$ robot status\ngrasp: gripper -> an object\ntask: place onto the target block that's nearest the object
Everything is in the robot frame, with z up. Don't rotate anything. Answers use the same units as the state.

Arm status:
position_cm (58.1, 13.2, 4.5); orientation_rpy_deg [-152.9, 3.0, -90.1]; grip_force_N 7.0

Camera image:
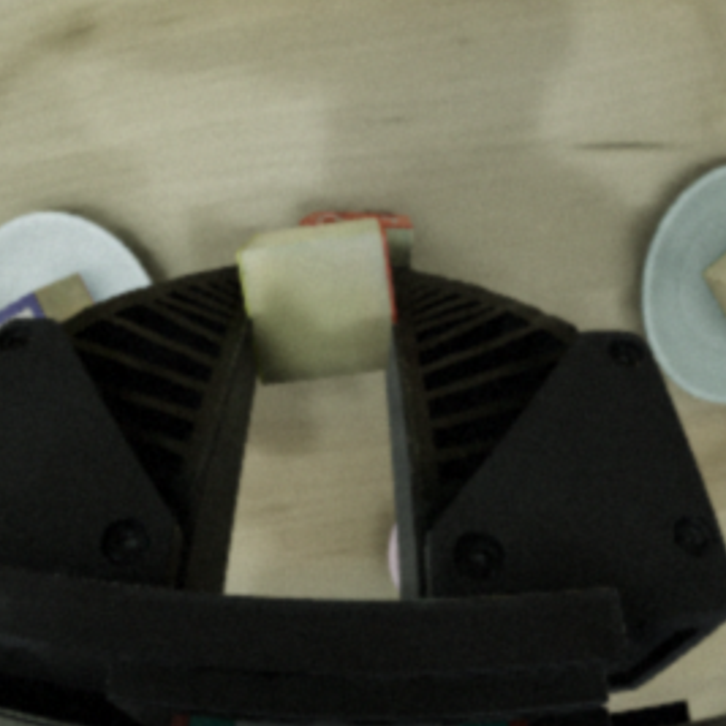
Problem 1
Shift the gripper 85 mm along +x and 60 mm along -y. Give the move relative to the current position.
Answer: (8.5, -6.0, 0.0)
